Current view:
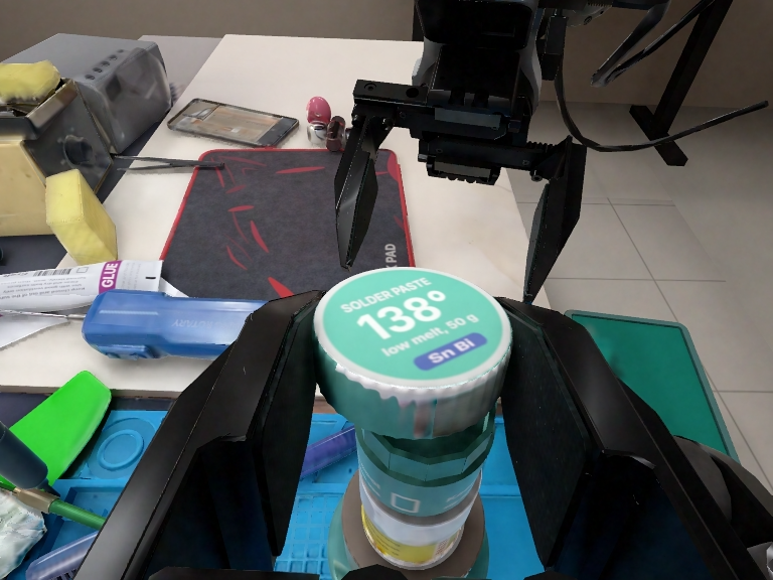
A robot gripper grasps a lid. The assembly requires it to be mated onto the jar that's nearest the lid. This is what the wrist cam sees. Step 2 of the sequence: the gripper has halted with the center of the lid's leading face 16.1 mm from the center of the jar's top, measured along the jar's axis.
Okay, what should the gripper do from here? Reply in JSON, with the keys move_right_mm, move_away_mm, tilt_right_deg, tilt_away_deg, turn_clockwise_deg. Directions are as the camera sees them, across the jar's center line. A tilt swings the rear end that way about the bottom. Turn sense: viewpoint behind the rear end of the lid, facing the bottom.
{"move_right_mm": 5.0, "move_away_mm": 3.1, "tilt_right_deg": 1, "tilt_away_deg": -12, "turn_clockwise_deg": 0}

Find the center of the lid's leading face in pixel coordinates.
[408, 364]

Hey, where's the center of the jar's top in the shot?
[427, 396]

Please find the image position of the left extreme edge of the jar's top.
[358, 385]

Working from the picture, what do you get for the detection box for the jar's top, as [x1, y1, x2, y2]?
[357, 340, 497, 465]

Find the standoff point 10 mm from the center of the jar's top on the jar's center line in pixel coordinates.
[431, 372]

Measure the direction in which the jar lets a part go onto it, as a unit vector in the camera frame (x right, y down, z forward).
[-0.02, 0.69, 0.72]

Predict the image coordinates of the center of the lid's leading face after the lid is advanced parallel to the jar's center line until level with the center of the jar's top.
[404, 404]

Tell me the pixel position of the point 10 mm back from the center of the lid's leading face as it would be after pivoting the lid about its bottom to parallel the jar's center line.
[411, 333]
